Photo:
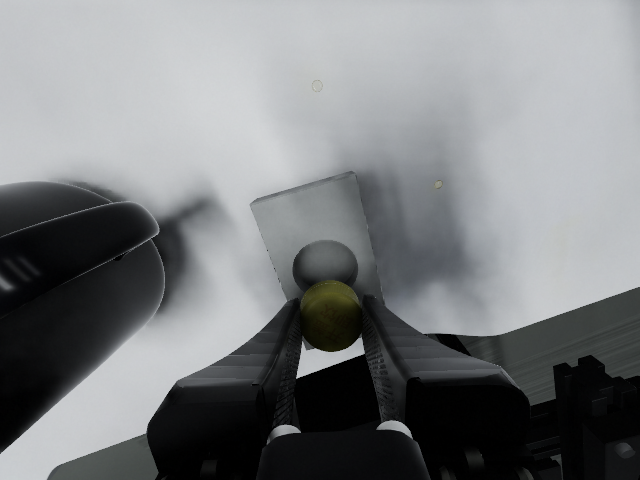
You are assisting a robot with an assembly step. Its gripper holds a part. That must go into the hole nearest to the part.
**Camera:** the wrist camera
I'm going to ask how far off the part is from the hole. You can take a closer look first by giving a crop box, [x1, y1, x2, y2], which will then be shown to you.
[220, 220, 400, 400]
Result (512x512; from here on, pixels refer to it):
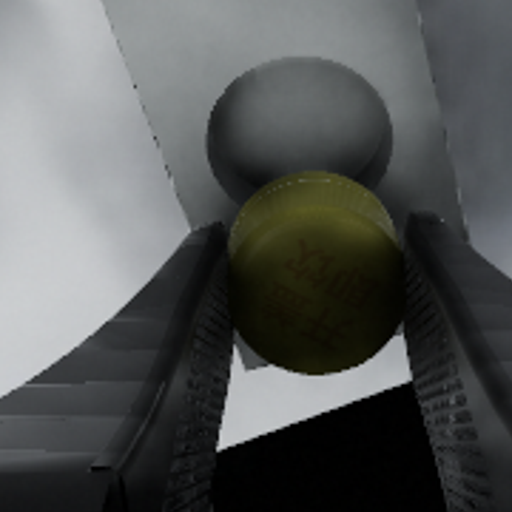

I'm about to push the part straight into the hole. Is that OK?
Not yet. Swing the part's tail end 10° farther from the camera, pivoting on its leading end. Shift the part 19.5 mm closer to the camera. Then slide it straight in.

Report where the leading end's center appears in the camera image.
(312, 250)

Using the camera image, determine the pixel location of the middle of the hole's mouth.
(299, 144)

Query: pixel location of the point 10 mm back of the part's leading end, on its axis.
(315, 276)

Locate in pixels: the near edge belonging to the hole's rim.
(292, 56)

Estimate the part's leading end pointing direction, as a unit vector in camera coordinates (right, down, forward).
[-0.01, -0.18, 0.98]

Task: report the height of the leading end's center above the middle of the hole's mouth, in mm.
5.2

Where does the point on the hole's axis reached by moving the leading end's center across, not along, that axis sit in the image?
(300, 157)

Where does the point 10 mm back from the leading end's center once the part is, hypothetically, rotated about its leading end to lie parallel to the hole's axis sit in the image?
(315, 285)

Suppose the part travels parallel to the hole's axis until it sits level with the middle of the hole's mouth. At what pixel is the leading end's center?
(311, 233)
